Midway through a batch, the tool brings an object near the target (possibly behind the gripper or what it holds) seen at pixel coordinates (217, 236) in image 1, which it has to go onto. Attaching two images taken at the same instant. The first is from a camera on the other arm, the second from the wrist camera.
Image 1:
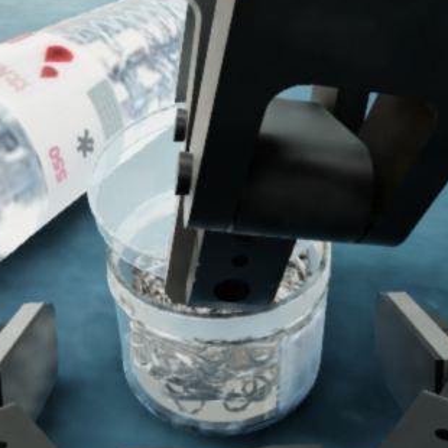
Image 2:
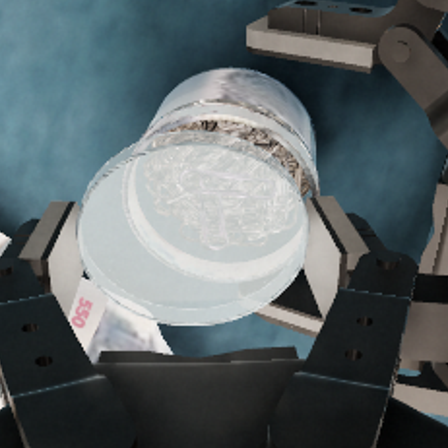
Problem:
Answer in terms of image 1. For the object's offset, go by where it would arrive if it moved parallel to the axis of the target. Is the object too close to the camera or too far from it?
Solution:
Too far

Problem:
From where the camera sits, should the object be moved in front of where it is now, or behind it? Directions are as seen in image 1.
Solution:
in front

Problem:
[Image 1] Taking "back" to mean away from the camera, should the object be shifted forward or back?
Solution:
forward

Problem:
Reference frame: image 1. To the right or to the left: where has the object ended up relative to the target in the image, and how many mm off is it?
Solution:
To the left, 0.7 mm

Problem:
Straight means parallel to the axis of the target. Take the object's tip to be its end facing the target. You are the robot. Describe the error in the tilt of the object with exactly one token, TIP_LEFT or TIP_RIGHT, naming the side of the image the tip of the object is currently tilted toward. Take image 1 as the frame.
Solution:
TIP_RIGHT

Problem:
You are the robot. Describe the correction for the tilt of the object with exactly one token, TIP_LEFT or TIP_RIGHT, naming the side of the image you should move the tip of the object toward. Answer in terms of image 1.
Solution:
TIP_LEFT

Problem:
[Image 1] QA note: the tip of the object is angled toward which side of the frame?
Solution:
Right

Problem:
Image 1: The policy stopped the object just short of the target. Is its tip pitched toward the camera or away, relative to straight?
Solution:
Its tip is pitched away from the camera.

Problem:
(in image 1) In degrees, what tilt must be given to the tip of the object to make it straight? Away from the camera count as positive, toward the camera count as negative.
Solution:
-11°
